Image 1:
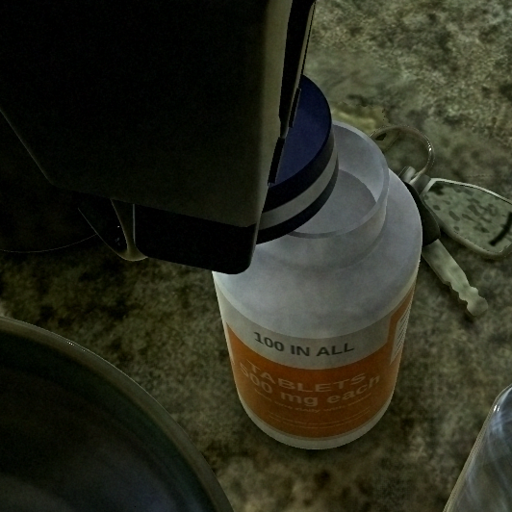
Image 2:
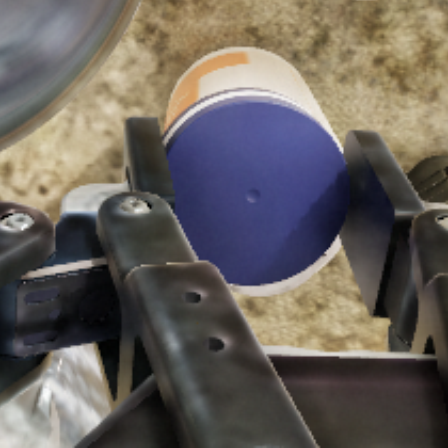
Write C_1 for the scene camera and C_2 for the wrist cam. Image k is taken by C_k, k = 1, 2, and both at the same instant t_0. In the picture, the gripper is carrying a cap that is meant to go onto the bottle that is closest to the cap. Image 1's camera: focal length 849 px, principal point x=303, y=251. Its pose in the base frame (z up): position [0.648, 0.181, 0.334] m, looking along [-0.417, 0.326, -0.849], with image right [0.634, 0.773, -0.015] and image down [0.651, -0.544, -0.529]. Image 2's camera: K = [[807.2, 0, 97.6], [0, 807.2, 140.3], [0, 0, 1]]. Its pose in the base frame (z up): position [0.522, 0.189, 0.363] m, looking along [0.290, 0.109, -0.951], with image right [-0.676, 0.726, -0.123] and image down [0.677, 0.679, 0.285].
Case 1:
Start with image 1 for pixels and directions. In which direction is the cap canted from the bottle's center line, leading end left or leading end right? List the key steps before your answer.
Leading end at x=240, y=172
10 mm back along its center line: x=233, y=136
If it were straight, that would be at x=236, y=140
The difference has a component of 3.1 px left
At about 5.14 px/mm, that's 3.1 / 5.14 = 0.6 mm
Its back end leans asin(0.6 / 10) = 3° that way, so its leading end points right
So: Right
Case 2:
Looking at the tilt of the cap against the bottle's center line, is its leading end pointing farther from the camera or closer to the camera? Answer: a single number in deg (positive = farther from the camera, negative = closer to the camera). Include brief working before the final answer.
Leading end at x=240, y=172
10 mm back along its center line: x=233, y=136
If it were straight, that would be at x=236, y=140
The difference has a component of 4.6 px farther from the camera
At about 3.99 px/mm, that's 4.6 / 3.99 = 1.2 mm
Its back end leans asin(1.2 / 10) = 7° that way, so its leading end points closer to the camera
So: -7
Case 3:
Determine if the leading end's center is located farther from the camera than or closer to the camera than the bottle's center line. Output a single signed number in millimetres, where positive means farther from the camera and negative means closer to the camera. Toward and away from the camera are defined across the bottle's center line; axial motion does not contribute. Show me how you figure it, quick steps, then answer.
Image 1: leading end at x=240, y=172, bottle at x=314, y=175
Image 2: leading end at x=242, y=178, bottle at x=259, y=233
Let g be the gap along the axis, d the offset away from image 1's camera, and s the offset to the right in image 1
s ≈ -15.2 mm
In image 1 it looks 0.8 mm out along the axis: 0.6 g + 0.8 d + 0.06 s = 0.8
In image 2 it looks -1.5 mm across the axis (right is positive): 1.0 d - 0.01 s = -1.5
Solving: g = 5.1 mm, d = -1.7 mm
So: -1.7
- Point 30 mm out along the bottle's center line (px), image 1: x=313, y=75
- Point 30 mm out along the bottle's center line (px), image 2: x=269, y=294
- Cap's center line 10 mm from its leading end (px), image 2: x=250, y=191
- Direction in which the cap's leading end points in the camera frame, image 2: [0.02, -0.21, 0.98]
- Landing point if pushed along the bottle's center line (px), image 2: x=241, y=171
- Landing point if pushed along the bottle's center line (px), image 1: x=242, y=186
